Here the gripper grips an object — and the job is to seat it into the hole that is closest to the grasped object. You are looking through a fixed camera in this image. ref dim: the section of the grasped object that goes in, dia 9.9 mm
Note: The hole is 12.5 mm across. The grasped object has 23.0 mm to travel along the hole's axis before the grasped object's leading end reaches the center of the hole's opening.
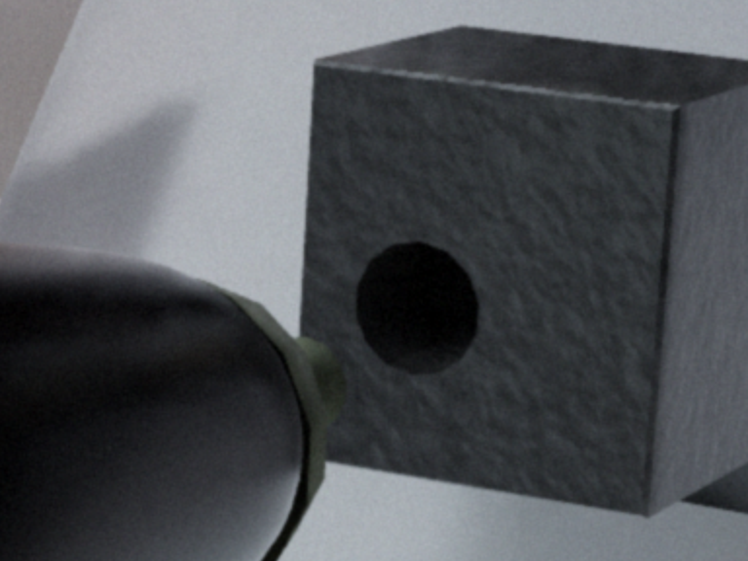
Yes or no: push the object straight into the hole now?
No. Move the object 2.6 mm toward the top of the picture and 1.2 mm nearer to the camera. Then guide it straight in.
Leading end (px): (303, 384)
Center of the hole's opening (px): (416, 308)
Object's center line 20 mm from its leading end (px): (191, 431)
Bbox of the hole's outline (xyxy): [356, 241, 477, 375]
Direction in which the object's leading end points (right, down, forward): [0.45, -0.23, 0.87]
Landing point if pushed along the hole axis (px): (416, 339)
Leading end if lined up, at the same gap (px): (303, 351)
